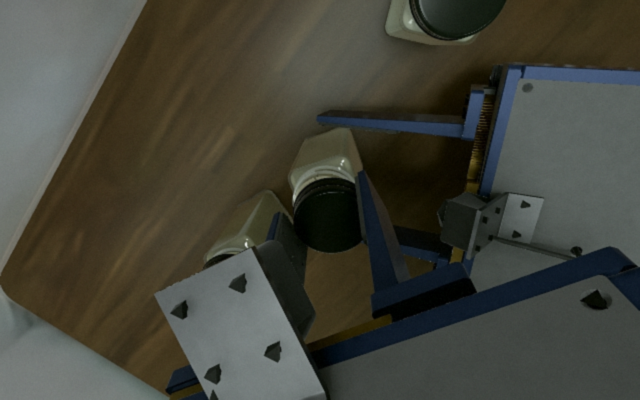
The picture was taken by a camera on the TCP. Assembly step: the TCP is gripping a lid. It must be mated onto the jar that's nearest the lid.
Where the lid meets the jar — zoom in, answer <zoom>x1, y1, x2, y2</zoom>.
<zoom>250, 140, 400, 290</zoom>
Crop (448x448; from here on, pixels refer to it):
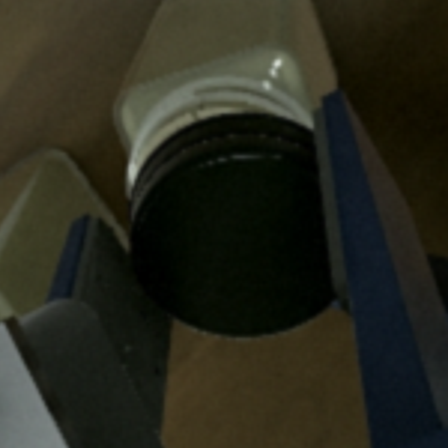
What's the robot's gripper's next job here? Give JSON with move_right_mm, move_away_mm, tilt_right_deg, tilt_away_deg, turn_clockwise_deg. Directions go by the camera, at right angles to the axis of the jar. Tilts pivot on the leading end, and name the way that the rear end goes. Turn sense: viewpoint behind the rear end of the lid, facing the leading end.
{"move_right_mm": -3.8, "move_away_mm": 0.1, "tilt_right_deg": -5, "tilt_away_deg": -7, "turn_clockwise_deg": 0}
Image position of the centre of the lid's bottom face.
[243, 211]
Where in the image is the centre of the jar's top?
[224, 197]
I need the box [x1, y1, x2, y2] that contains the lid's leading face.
[129, 110, 358, 300]
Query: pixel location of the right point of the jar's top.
[320, 209]
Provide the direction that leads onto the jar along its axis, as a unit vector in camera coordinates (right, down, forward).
[0.08, -0.40, 0.91]
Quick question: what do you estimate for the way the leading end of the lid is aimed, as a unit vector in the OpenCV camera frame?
[0.00, -0.52, 0.85]
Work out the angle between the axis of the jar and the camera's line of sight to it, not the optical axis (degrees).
25
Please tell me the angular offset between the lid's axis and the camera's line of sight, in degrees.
33
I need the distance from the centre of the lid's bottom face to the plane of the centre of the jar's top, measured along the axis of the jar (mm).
5.2
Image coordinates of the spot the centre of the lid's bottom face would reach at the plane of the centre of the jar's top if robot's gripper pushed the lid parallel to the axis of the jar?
[244, 199]
